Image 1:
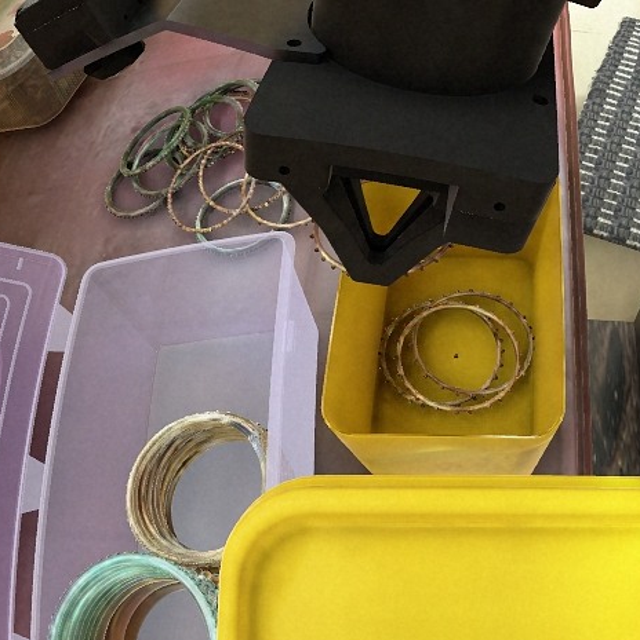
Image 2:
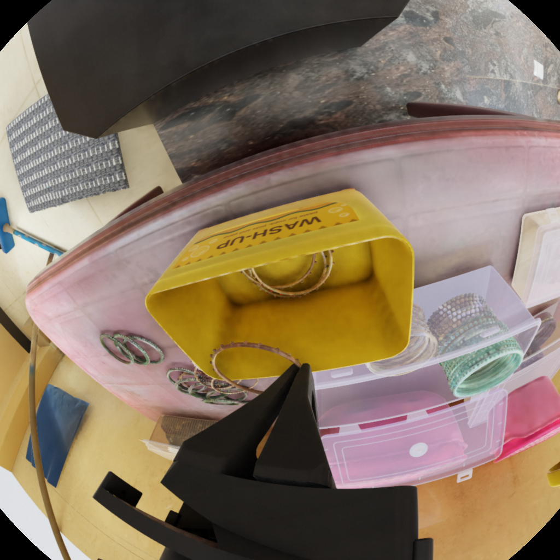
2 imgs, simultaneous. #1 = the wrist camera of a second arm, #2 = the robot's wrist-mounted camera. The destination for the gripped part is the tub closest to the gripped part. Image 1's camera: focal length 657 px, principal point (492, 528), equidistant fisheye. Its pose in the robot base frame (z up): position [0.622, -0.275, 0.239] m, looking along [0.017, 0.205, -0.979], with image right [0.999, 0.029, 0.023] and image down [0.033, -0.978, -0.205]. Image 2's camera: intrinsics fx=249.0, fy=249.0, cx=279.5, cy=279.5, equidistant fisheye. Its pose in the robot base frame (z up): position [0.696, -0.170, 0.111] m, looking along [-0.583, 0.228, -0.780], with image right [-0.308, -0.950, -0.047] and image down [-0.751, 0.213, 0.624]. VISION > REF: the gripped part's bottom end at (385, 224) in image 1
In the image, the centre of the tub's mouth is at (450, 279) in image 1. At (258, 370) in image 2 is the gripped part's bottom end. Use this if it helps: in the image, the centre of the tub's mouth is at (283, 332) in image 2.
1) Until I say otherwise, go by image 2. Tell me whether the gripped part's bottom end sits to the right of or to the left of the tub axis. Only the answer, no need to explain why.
Left
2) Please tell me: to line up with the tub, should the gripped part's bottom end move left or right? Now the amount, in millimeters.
Right, 11.3 mm
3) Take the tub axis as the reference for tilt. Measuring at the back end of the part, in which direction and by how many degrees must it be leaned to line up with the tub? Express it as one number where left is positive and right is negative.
-6°
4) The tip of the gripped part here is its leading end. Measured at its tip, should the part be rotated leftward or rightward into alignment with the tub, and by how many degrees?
Leftward, 6°
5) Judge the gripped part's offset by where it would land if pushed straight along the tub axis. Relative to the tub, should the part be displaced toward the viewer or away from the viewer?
Toward the viewer
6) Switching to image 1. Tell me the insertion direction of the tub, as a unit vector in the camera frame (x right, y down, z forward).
[-0.02, 0.20, 0.98]
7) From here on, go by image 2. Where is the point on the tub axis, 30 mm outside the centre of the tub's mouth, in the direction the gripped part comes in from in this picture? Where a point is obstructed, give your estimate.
(280, 387)
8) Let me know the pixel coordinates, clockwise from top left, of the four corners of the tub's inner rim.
(138, 296), (411, 230), (405, 352), (214, 380)
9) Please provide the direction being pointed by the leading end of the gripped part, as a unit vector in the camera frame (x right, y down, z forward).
[0.15, -0.61, 0.78]
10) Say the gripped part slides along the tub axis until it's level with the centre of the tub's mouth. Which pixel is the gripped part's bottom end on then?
(259, 365)
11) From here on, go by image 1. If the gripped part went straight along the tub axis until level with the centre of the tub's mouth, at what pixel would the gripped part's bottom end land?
(386, 230)
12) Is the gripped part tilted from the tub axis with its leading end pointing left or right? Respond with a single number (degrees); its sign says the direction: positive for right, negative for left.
-3
